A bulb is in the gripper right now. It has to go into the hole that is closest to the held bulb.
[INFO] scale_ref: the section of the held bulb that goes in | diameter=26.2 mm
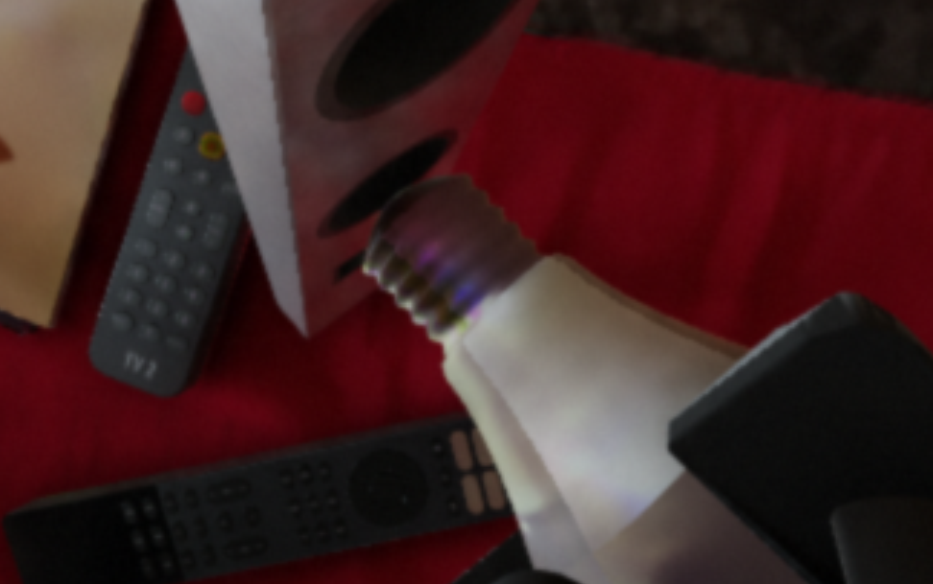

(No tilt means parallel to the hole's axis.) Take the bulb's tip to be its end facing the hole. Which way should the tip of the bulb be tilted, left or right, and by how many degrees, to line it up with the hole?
Right, 4.9 degrees

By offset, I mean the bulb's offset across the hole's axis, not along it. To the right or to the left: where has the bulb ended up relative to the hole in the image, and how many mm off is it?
To the left, 0.9 mm

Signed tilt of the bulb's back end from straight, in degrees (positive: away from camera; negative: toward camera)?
-6.6°

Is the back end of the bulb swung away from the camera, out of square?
No

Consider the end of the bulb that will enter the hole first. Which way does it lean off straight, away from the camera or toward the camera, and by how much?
Away from the camera, 6.6°
